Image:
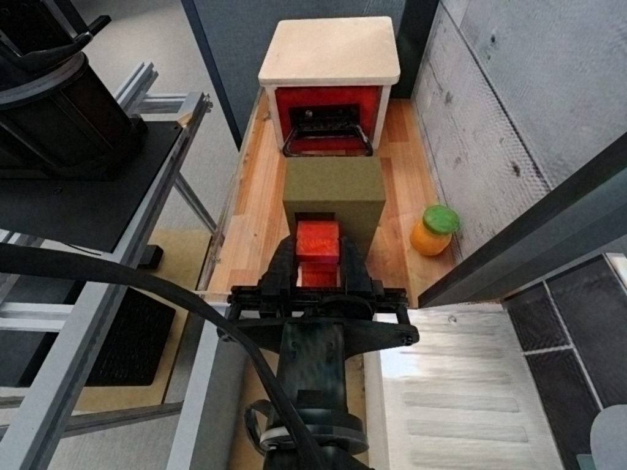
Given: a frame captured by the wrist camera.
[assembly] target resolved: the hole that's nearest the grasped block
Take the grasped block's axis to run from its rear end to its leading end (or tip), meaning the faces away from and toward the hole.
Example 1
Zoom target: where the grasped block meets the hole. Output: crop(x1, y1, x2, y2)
crop(260, 180, 380, 300)
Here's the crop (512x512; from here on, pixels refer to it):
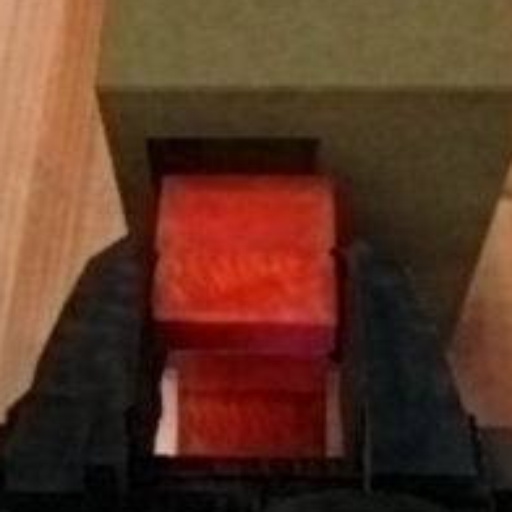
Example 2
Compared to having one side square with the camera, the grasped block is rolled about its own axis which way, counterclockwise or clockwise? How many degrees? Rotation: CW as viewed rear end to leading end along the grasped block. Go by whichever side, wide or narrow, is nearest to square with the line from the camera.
2 deg counterclockwise
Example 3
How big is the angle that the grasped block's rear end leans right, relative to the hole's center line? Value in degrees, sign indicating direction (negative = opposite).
-1
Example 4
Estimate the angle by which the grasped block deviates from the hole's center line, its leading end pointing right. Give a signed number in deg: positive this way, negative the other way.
1
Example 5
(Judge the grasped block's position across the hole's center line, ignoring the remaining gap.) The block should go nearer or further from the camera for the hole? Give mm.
Nearer, 2.8 mm.
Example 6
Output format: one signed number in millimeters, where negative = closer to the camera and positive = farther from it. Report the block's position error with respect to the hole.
2.8
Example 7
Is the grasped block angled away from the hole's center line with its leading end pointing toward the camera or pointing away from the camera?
away
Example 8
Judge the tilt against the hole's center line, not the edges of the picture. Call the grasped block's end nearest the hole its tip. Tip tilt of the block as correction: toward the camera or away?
As correction, the tip should be tilted 7° toward the camera.
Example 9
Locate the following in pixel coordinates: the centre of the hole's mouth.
(238, 232)
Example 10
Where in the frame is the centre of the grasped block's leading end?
(252, 278)
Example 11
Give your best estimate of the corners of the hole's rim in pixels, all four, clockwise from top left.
(144, 137), (321, 137), (310, 306), (174, 305)
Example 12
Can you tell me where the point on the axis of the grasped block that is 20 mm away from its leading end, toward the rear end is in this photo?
(249, 369)
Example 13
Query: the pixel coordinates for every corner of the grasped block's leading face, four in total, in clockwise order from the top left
(162, 172), (333, 172), (323, 362), (188, 360)
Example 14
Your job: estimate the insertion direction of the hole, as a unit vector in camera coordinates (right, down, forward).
[0.03, -0.86, 0.51]
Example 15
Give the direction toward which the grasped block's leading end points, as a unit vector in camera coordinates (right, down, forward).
[0.04, -0.79, 0.62]
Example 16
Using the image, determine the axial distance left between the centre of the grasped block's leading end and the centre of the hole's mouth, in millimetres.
8.2
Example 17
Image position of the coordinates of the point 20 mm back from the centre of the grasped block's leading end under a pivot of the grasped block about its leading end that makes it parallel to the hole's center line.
(249, 376)
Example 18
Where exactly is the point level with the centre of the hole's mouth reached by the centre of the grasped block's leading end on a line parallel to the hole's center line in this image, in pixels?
(252, 240)
